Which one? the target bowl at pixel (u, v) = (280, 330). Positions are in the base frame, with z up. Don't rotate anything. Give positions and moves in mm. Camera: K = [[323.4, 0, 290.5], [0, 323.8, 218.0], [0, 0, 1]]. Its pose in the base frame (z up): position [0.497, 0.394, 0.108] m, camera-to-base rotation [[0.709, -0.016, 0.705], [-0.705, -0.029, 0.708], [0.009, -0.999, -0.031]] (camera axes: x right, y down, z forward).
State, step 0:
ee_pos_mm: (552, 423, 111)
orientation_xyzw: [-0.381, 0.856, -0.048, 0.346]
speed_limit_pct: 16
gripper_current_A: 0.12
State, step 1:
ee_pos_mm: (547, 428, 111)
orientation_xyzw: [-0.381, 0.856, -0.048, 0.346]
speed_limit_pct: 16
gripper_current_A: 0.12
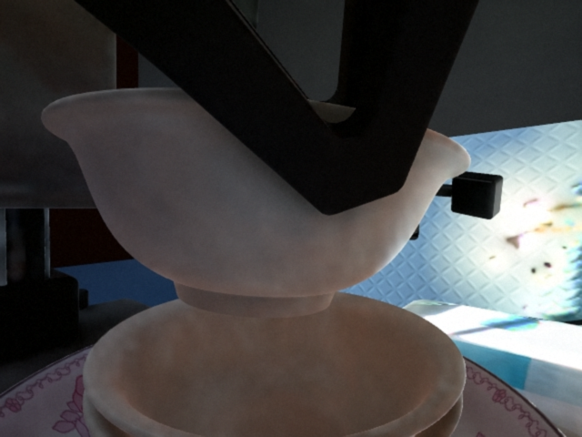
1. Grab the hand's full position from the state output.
(547, 428, 111)
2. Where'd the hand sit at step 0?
(552, 423, 111)
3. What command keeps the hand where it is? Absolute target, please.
(547, 428, 111)
